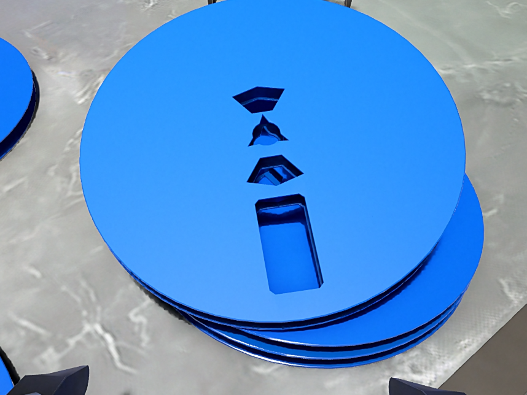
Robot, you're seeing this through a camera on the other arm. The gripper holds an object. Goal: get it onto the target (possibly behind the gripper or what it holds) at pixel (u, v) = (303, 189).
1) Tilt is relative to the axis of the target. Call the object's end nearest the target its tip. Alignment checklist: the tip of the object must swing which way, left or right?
left
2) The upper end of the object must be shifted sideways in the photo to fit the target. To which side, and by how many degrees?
Right, 3°
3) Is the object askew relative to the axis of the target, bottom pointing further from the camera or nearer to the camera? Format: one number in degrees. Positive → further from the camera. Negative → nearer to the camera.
17
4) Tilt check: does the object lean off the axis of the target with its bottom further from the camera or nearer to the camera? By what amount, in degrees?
17° further
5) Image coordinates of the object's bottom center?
x=266, y=146
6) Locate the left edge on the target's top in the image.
x=135, y=164
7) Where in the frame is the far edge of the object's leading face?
x=286, y=10
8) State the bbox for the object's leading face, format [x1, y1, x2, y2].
[85, 10, 459, 328]
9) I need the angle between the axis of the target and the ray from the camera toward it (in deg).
45
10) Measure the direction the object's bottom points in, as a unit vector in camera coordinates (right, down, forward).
[0.09, 0.50, 0.86]
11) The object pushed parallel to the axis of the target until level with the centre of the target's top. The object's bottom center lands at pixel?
x=262, y=186
